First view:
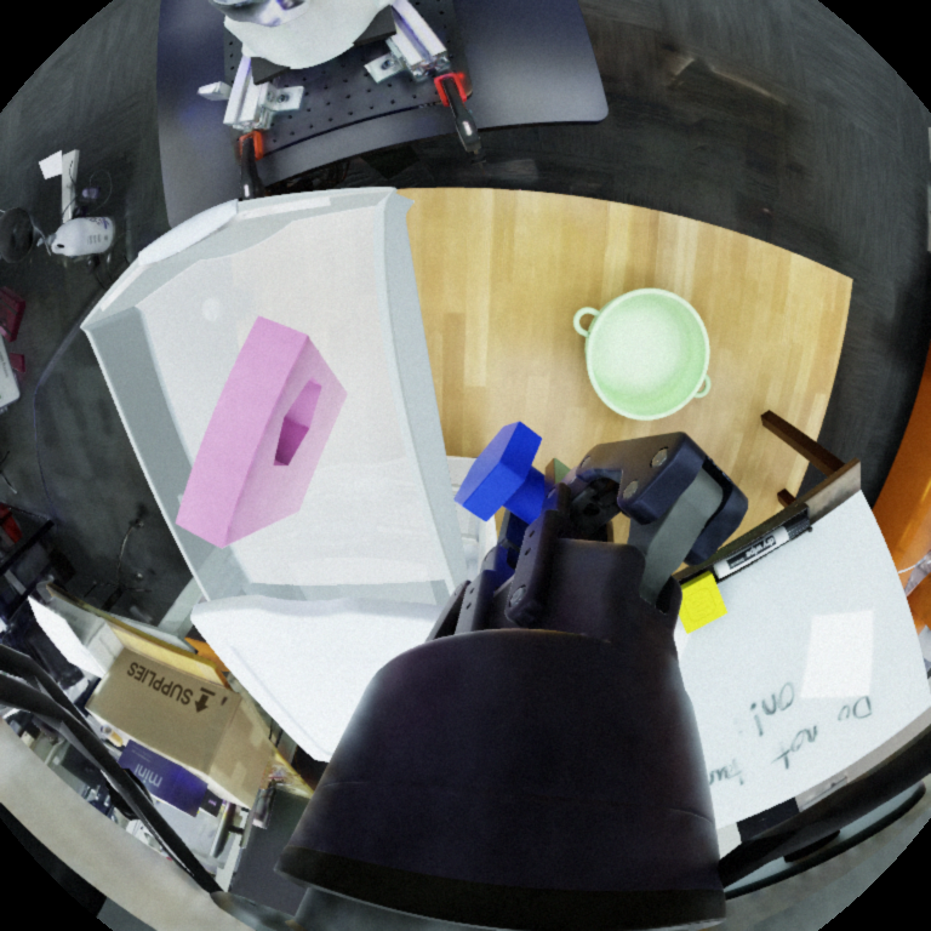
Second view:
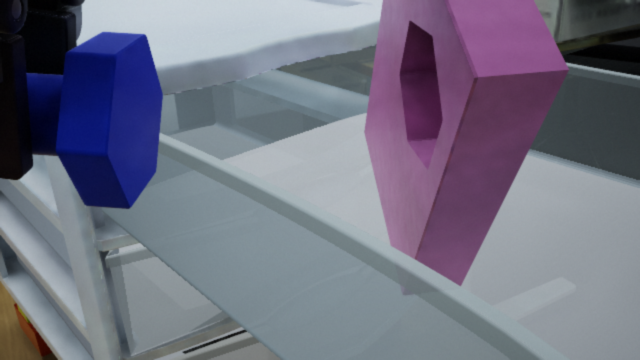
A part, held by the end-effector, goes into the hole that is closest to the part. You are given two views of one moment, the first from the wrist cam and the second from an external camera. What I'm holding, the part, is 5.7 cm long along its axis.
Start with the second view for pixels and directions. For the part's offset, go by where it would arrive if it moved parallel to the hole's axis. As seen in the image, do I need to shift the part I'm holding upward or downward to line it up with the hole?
upward

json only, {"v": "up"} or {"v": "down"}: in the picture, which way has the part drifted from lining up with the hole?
{"v": "down"}

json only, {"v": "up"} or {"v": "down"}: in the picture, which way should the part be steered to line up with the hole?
{"v": "up"}

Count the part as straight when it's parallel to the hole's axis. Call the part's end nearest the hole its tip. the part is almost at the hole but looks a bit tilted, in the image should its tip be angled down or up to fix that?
its tip should be angled up.

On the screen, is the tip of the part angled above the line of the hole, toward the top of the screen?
No

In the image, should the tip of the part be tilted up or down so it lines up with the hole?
up

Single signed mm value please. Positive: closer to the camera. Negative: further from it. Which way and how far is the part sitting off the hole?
24.5

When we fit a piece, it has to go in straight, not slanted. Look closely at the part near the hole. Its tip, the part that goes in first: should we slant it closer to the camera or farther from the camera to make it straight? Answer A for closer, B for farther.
B

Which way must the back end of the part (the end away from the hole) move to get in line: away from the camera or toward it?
Toward it
